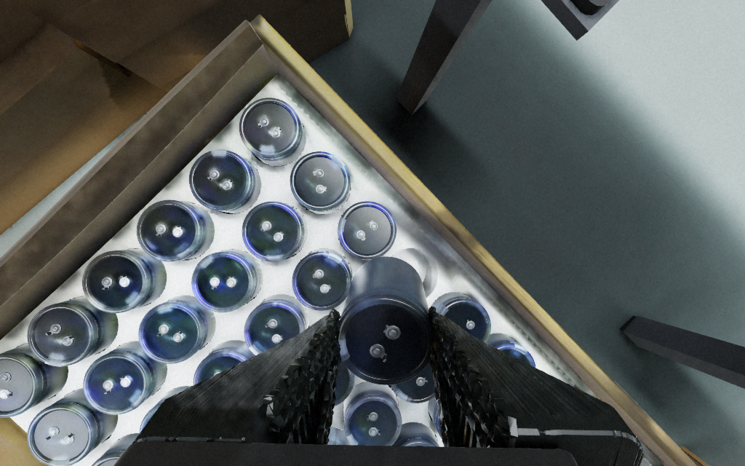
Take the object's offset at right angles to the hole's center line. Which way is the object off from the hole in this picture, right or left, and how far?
Left, 25.4 mm
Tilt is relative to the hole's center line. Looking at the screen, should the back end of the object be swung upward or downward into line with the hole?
upward
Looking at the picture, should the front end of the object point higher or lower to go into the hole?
lower
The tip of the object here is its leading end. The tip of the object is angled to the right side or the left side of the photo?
It is angled to the right side.
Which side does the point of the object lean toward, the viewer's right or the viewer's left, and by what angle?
The viewer's right, 8°
